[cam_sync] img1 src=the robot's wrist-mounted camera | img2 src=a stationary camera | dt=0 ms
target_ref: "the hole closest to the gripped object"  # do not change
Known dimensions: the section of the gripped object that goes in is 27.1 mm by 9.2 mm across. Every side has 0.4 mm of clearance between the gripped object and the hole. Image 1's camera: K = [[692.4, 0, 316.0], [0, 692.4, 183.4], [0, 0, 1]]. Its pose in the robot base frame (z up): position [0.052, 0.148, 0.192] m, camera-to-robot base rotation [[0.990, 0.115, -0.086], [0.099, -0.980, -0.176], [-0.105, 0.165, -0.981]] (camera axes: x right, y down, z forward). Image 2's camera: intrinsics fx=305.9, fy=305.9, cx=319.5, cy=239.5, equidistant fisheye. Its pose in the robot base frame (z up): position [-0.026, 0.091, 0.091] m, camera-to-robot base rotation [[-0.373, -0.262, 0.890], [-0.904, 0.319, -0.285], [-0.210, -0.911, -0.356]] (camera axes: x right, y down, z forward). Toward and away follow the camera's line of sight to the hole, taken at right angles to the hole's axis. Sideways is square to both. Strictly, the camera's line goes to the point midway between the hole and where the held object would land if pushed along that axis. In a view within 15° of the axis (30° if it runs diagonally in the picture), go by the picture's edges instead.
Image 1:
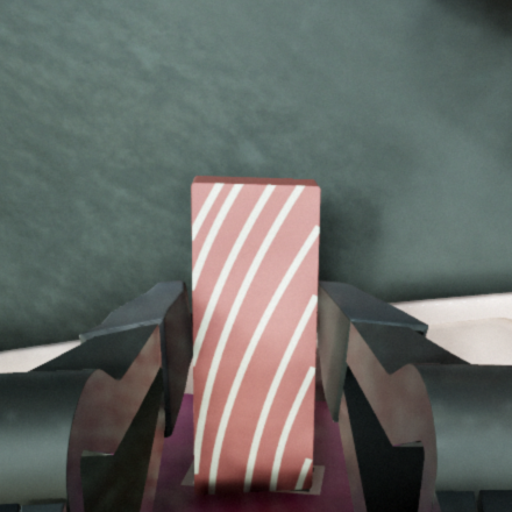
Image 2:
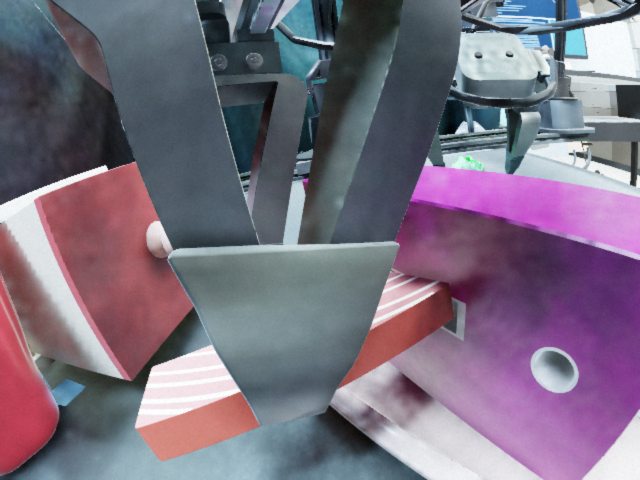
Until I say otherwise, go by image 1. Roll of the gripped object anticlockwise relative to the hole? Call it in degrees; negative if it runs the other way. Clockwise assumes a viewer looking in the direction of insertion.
13

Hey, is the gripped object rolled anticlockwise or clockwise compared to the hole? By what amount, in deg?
anticlockwise, 13 degrees

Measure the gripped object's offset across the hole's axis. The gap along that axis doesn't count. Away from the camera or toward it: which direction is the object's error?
Toward the camera.

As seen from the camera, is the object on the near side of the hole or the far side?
near

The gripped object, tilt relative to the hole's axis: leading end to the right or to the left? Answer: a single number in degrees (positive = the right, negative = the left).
-1

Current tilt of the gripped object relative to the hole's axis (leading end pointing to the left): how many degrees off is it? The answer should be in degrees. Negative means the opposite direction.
1

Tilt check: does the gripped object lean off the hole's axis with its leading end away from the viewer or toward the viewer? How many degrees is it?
away, 1 degree

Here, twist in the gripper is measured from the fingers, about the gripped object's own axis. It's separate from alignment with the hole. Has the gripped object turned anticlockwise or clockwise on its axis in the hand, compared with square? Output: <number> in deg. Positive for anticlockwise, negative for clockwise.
1

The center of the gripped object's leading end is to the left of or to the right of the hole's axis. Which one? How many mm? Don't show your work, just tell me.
0 mm
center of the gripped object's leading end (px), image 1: [253, 481]
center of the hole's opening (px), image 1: [254, 475]
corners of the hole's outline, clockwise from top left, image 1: [203, 460], [314, 467], [309, 491], [192, 483]
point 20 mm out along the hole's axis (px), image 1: [253, 397]
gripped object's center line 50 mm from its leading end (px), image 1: [255, 278]
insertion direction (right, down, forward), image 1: [0.00, 0.99, 0.17]
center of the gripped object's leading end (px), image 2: [417, 290]
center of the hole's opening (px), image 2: [418, 298]
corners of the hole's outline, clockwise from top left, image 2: [385, 267], [457, 302], [456, 334], [389, 295]
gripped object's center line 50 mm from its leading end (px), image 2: [241, 376]
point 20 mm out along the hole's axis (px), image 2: [360, 333]
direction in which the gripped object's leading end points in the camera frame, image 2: [0.88, -0.33, 0.35]
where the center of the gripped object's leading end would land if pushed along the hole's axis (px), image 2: [417, 290]
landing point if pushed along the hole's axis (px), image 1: [253, 481]

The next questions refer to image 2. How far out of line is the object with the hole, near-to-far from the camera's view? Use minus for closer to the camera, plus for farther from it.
-2 mm

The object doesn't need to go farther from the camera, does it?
Yes, it does.
